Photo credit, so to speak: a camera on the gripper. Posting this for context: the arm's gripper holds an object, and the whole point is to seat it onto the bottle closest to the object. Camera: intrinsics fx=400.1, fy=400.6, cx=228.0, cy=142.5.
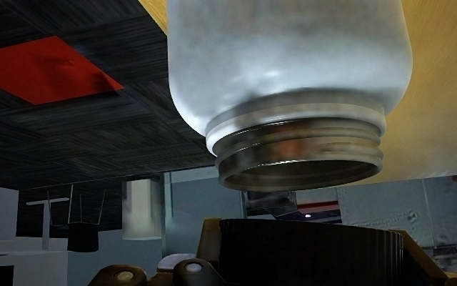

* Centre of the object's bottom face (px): [307, 227]
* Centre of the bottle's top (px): [298, 178]
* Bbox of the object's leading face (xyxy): [219, 217, 402, 235]
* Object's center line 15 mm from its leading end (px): [305, 267]
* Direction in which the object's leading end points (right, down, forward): [0.09, -0.97, 0.24]
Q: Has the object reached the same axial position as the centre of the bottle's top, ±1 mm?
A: No
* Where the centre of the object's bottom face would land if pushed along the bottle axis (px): [302, 185]
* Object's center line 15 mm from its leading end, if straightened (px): [311, 268]
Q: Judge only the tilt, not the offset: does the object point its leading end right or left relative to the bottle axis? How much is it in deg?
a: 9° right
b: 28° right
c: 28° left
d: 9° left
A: a
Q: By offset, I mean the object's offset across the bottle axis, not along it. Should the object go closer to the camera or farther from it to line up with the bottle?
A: Closer
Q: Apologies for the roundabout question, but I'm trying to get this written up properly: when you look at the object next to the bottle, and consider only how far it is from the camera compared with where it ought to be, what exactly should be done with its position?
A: Move it closer to the camera
